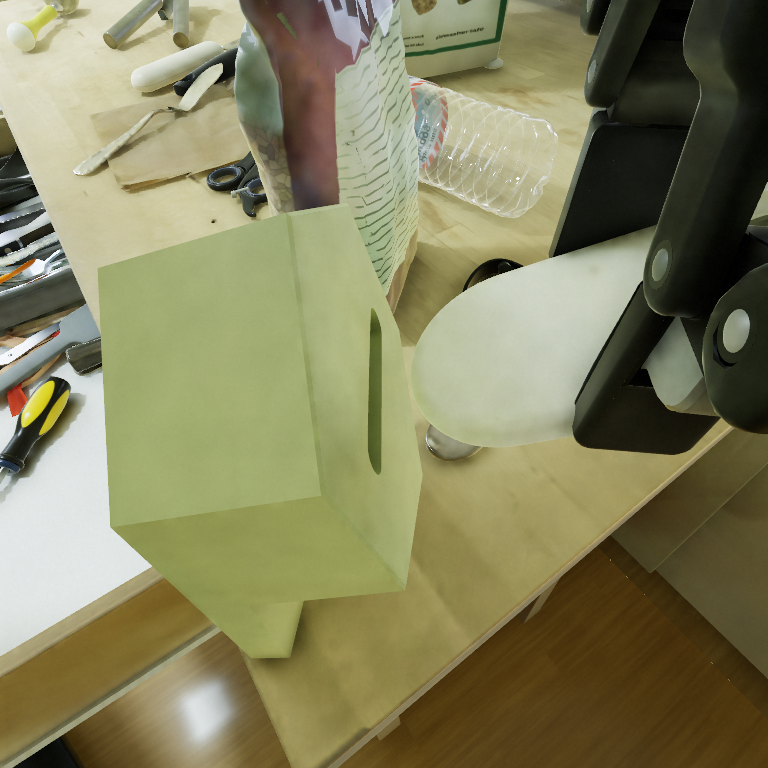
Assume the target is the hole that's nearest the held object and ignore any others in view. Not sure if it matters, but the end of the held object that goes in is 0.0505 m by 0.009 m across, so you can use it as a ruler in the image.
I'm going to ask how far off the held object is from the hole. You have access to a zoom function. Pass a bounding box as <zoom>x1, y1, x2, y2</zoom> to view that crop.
<zoom>330, 230, 720, 620</zoom>
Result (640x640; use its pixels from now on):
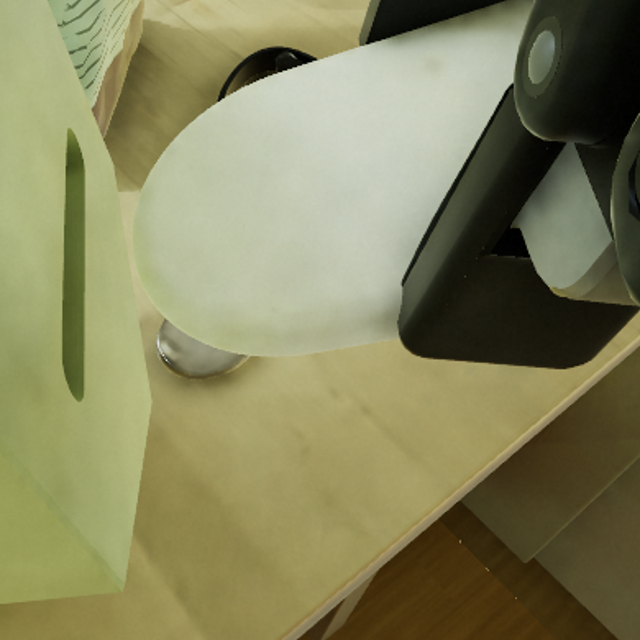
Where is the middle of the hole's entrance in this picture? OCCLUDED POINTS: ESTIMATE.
(74, 250)
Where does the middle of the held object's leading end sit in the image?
(135, 238)
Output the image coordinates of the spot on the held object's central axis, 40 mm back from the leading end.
(400, 168)
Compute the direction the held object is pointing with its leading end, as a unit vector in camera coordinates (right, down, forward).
[-0.87, 0.23, 0.44]
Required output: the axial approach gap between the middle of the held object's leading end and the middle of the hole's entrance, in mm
10 mm
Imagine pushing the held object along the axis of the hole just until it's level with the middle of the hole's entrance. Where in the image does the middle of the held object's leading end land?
(75, 250)
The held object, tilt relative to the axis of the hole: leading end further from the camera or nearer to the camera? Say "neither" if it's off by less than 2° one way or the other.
further
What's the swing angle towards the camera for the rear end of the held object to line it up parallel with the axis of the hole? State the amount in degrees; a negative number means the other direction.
-13
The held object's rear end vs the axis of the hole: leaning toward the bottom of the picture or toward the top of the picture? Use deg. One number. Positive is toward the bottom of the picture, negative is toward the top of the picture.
-3
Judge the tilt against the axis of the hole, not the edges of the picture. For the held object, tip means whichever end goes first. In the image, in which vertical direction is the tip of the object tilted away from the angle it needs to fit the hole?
Down
